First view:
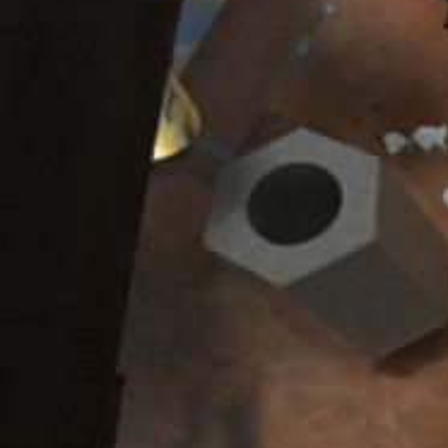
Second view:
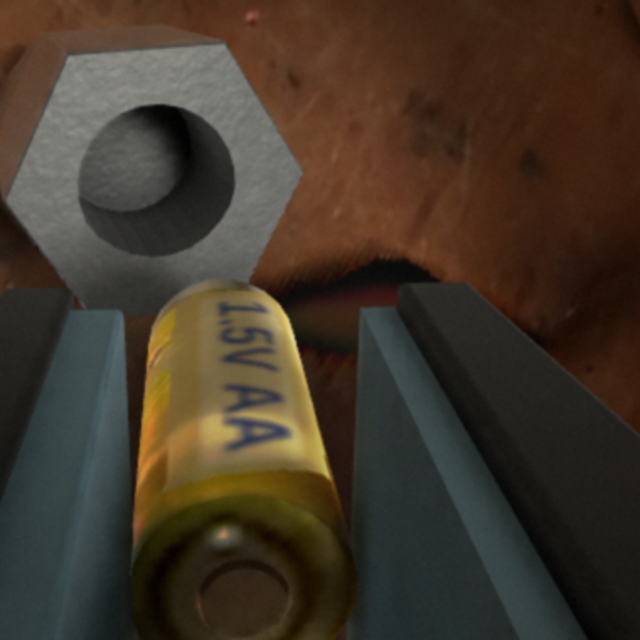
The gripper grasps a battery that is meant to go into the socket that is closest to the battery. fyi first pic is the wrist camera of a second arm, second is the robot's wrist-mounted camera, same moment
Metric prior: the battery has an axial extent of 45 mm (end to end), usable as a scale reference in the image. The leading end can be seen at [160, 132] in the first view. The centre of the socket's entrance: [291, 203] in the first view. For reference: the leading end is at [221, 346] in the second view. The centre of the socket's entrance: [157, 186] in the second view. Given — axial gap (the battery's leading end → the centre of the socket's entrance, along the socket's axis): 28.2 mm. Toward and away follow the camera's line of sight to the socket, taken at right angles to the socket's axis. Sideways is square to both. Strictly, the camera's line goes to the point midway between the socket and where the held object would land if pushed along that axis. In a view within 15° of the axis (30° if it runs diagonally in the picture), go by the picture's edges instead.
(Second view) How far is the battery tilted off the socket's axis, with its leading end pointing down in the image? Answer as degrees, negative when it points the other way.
-1

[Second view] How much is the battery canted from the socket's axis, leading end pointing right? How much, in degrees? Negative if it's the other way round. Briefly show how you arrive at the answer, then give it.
Leading end at [221, 346]
30 mm back along its center line: [234, 487]
If it were straight, that would be at [311, 475]
The difference has a component of 75.1 px left
At about 13.28 px/mm, that's 75.1 / 13.28 = 5.7 mm
Its rear end leans asin(5.7 / 30) = 11° that way, so its leading end points right
Final answer: +11

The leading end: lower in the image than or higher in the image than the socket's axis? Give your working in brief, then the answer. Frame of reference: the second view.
Leading end at [221, 346], socket at [157, 186]
Gap along the axis ≈ 28.2 mm
Pushed straight in, it lands at [170, 273]
Its miss has a component of 87.3 px down in the image
Scale that way ≈ 8.22 px/mm
Offset = 87.3 / 8.22 = 10.6 mm
Final answer: lower
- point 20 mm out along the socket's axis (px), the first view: [243, 151]
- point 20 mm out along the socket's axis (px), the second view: [190, 222]
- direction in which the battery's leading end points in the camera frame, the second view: [-0.02, -0.39, 0.92]
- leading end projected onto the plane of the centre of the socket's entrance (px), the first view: [234, 208]
